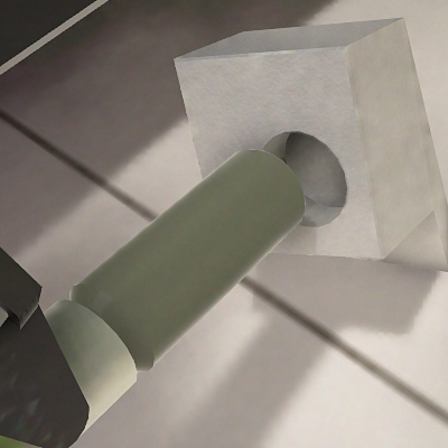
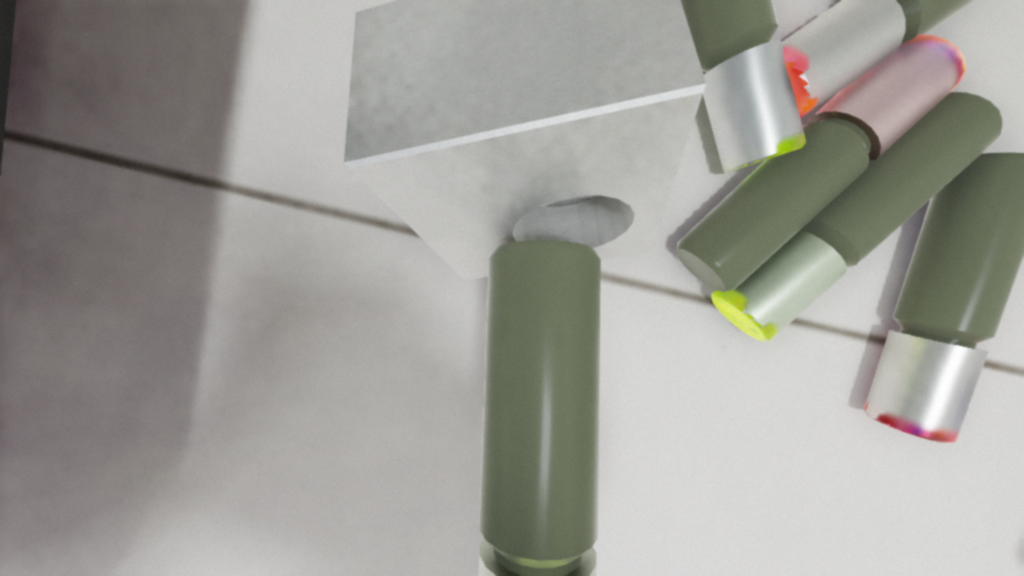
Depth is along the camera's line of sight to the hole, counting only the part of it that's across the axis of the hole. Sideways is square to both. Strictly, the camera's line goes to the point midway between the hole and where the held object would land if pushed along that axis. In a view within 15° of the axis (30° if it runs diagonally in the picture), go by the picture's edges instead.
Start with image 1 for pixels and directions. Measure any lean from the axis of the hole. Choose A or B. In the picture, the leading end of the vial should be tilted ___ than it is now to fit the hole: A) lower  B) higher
A
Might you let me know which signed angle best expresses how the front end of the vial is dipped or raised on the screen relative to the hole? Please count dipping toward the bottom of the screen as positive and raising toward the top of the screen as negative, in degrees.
-6°
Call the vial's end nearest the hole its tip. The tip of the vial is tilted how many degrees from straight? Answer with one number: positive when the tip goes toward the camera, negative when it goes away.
+14°
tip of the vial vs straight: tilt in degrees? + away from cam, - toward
-14°
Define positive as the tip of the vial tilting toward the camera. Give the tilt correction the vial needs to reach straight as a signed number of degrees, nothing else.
-14
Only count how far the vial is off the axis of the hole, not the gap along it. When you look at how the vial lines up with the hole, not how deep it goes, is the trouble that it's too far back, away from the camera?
Yes
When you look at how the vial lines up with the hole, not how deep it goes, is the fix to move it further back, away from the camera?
No
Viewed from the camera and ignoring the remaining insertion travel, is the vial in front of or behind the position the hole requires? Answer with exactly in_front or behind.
behind
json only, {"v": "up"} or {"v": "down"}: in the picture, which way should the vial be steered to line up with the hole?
{"v": "down"}
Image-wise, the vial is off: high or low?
High
